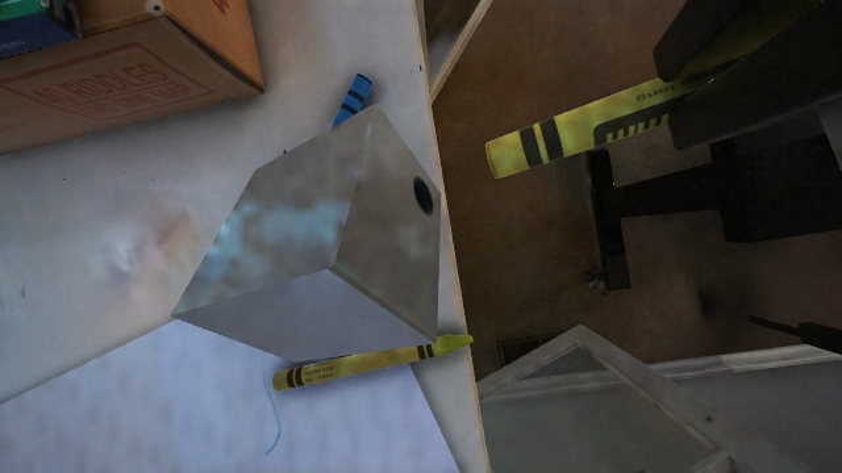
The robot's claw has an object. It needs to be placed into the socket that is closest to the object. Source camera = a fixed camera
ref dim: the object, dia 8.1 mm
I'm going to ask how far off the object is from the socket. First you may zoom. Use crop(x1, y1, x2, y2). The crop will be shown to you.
crop(280, 0, 650, 370)
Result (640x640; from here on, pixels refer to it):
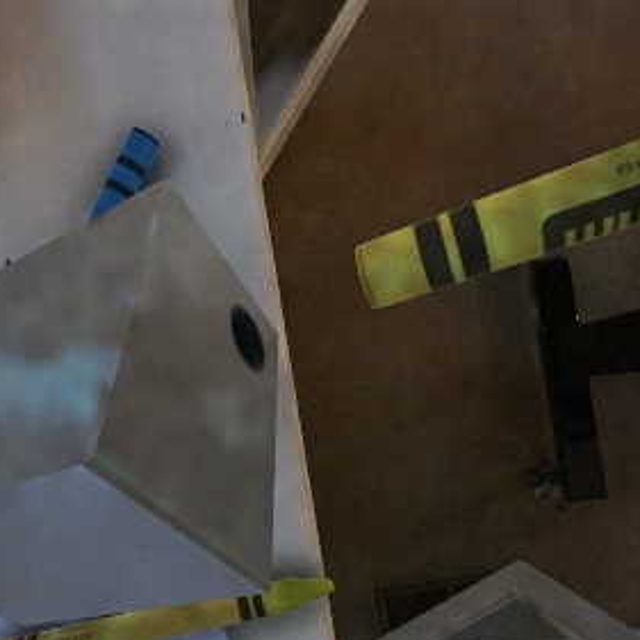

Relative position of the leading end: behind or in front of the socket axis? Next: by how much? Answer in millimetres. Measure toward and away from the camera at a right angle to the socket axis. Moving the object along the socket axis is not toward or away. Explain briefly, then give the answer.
Leading end at (364, 278), socket at (248, 338)
Gap along the axis ≈ 19.0 mm
Pushed straight in, it lands at (234, 328)
Its miss has a component of 9.6 px toward the viewer
Scale that way ≈ 2.72 px/mm
Offset = 9.6 / 2.72 = 3.5 mm
=> 3.5 mm in front

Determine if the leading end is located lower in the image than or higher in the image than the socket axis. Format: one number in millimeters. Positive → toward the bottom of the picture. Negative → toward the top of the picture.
-2.1

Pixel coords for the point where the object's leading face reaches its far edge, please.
(369, 277)

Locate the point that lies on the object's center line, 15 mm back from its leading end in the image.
(493, 233)

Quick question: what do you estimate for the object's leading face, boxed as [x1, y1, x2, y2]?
[353, 246, 375, 309]

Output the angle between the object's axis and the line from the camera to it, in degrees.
81

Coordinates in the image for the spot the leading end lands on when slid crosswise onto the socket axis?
(374, 292)

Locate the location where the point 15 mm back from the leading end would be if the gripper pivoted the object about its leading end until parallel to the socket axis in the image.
(492, 229)
